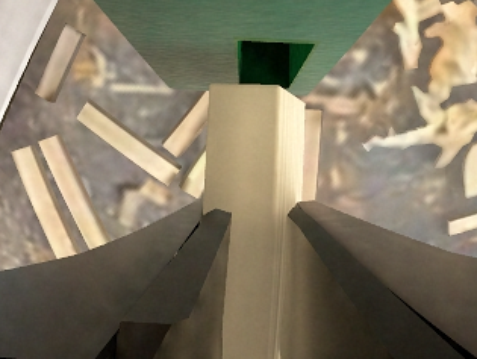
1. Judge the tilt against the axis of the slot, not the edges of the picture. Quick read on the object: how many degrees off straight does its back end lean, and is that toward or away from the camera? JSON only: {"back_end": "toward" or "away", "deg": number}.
{"back_end": "away", "deg": 4.3}
